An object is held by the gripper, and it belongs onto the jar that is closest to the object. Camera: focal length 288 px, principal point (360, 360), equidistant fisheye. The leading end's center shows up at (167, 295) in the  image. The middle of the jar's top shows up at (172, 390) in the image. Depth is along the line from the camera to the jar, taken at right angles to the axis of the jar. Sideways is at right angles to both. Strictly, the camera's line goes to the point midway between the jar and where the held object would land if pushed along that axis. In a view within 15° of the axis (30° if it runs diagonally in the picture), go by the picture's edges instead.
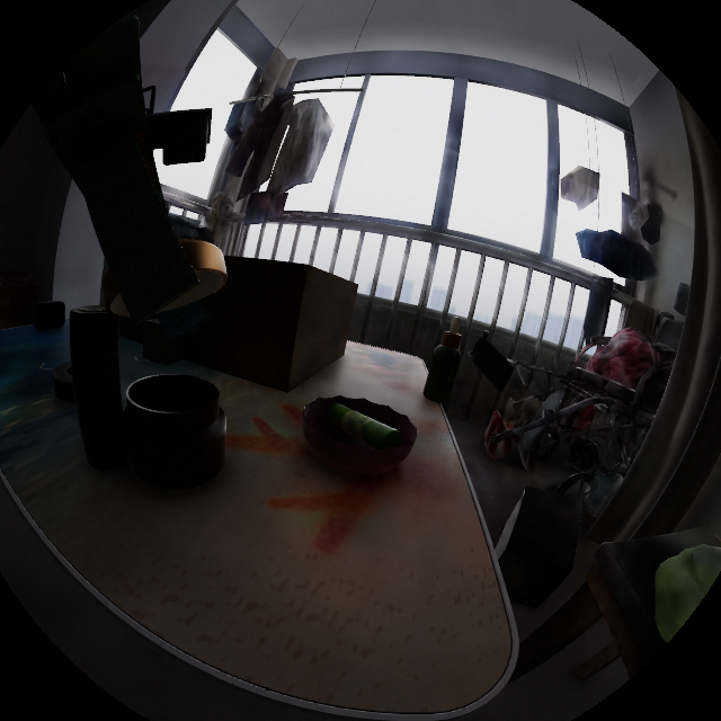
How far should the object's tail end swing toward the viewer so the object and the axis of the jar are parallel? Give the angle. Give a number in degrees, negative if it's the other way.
22
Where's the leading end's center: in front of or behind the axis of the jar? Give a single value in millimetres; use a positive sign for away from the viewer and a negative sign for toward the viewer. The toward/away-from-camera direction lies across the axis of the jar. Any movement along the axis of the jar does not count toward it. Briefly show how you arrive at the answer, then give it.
Leading end at (167, 295), jar at (172, 390)
Gap along the axis ≈ 43.8 mm
Pushed straight on, it lands at (163, 394)
Its miss has a component of 3.9 px toward the viewer
Scale that way ≈ 0.86 px/mm
Offset = 3.9 / 0.86 = 4.5 mm
So: -4.5
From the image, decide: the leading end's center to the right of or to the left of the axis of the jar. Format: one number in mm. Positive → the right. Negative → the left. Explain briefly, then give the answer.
Leading end at (167, 295), jar at (172, 390)
Gap along the axis ≈ 43.8 mm
Pushed straight on, it lands at (163, 394)
Its miss has a component of 9.4 px to the left
Scale that way ≈ 2.04 px/mm
Offset = 9.4 / 2.04 = 4.6 mm
So: -4.6
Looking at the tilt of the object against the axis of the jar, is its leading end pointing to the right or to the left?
Right
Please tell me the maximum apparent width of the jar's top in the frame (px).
93
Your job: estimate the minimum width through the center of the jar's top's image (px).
39
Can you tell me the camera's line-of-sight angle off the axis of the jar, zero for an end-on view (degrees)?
67
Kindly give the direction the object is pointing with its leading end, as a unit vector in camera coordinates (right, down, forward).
[0.27, 0.96, 0.11]
